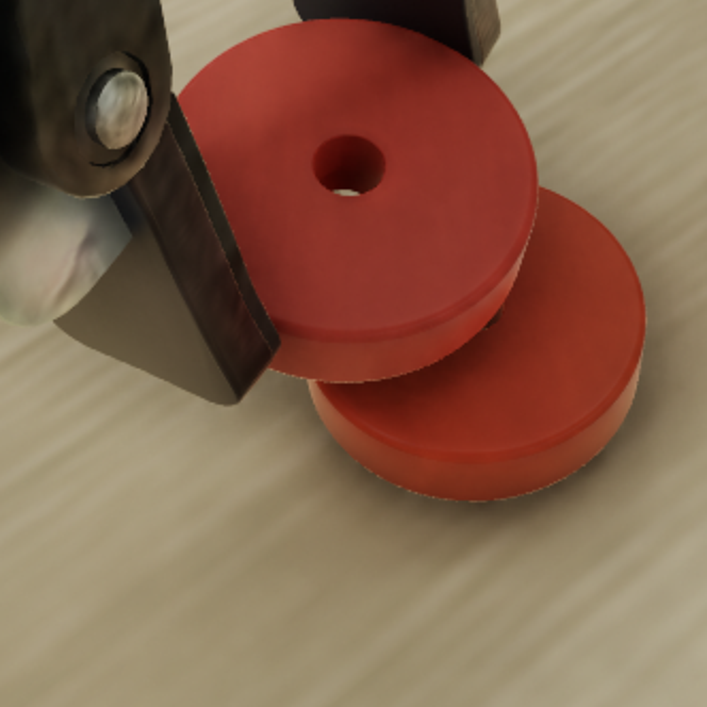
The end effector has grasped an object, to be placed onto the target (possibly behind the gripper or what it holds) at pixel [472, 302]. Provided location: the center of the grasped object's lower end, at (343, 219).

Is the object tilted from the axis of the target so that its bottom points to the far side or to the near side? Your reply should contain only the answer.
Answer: Far side

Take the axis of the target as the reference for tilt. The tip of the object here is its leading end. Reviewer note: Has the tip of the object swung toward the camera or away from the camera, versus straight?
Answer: The tip has swung 7° away from the camera.

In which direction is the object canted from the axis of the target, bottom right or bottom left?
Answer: Left

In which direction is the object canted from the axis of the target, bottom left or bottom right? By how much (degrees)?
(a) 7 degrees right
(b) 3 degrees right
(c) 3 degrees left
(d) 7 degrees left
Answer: d

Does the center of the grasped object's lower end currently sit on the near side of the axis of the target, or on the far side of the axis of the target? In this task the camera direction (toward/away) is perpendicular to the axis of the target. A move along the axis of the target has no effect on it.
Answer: Far side

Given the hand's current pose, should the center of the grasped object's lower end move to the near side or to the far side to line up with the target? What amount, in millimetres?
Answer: Near side, 4.1 mm

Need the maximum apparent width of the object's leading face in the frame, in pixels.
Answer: 366 px

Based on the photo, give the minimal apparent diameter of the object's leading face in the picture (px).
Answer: 311 px

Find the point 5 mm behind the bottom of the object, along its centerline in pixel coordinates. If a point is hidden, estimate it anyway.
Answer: (346, 192)

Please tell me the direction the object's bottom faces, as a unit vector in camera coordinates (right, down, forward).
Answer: [-0.13, 0.53, 0.84]

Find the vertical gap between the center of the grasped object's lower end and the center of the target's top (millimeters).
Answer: 10.3 mm

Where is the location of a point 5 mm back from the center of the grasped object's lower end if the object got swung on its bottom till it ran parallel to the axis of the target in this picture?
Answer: (339, 187)

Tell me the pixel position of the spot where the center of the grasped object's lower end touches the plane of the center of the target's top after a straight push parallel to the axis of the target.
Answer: (351, 278)
